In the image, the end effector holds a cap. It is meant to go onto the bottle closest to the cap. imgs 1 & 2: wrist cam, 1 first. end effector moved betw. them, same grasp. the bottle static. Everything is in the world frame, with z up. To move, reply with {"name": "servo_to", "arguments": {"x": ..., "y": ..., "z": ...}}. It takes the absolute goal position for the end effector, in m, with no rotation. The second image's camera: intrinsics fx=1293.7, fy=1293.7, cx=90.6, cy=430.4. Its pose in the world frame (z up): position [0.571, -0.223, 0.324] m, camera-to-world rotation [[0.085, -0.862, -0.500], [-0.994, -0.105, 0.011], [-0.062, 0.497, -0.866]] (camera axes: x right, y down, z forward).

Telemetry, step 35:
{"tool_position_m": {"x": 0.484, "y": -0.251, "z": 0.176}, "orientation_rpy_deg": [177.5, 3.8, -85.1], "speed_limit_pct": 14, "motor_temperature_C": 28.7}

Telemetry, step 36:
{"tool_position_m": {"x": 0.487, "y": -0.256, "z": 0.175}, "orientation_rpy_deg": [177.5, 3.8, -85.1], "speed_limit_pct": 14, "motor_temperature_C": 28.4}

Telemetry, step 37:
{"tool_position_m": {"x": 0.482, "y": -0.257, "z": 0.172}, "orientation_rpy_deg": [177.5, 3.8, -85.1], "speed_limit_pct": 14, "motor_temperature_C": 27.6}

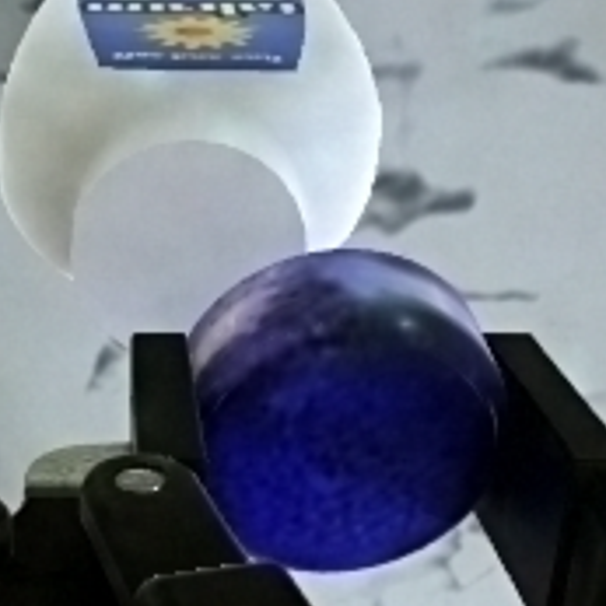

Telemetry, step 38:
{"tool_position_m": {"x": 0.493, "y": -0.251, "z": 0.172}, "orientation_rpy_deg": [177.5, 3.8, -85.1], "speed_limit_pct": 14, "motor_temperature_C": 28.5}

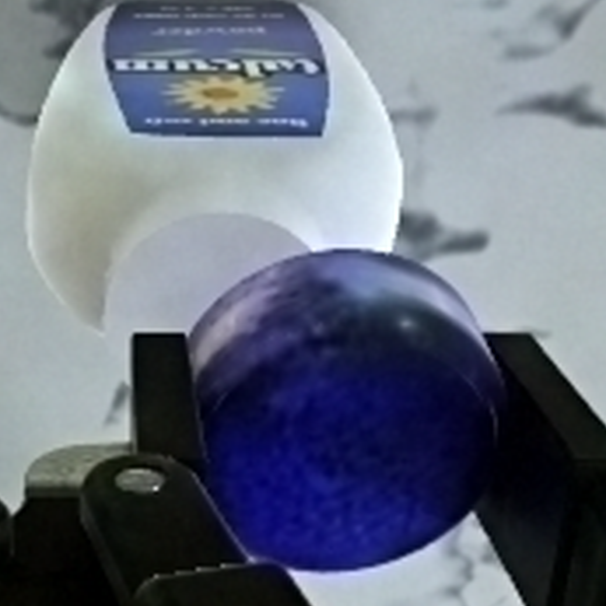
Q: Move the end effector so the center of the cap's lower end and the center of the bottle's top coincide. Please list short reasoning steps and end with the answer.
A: Now at {"x": 0.493, "y": -0.251, "z": 0.172}
Move by {"x": -0.010, "y": 0.012, "z": -0.036}
x: 0.493 - 0.010 = 0.483
y: -0.251 + 0.012 = -0.239
z: 0.172 - 0.036 = 0.136
So: {"name": "servo_to", "arguments": {"x": 0.483, "y": -0.239, "z": 0.136}}

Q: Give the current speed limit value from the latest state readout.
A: 14%
